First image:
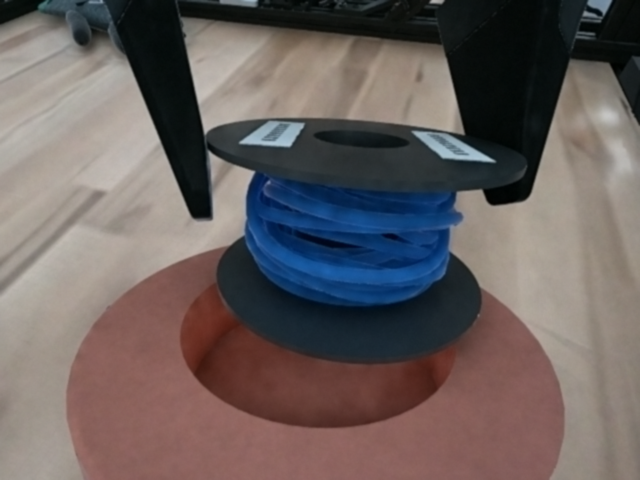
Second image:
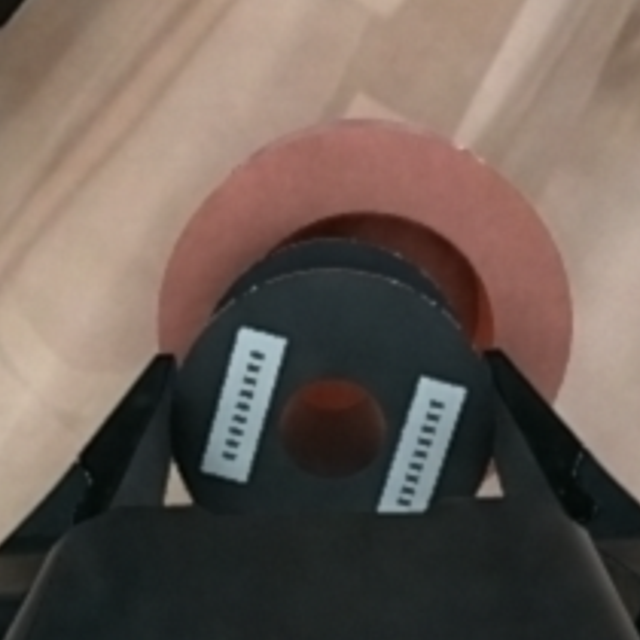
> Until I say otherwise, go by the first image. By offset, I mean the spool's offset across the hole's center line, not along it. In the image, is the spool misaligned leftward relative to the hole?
No

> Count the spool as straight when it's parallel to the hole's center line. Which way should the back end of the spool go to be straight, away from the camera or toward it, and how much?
Away from the camera, 3 degrees.

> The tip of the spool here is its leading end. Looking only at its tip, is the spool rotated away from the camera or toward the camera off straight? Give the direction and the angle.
Away from the camera, 3°

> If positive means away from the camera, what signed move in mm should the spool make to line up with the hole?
-6.9 mm

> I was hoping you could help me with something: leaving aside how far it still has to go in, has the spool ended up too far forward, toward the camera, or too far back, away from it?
back
